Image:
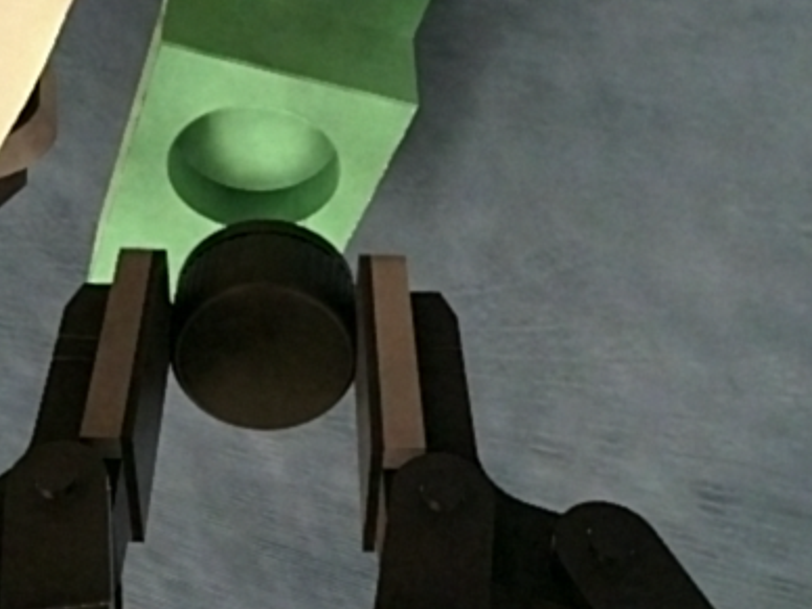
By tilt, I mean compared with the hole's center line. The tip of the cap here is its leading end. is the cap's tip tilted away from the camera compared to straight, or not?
yes
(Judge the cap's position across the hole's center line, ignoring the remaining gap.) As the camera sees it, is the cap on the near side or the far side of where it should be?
the far side
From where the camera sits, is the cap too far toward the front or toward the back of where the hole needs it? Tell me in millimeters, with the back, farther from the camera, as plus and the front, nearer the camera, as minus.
+1.5 mm
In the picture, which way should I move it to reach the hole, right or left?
left
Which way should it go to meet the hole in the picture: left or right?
Left
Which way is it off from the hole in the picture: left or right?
Right
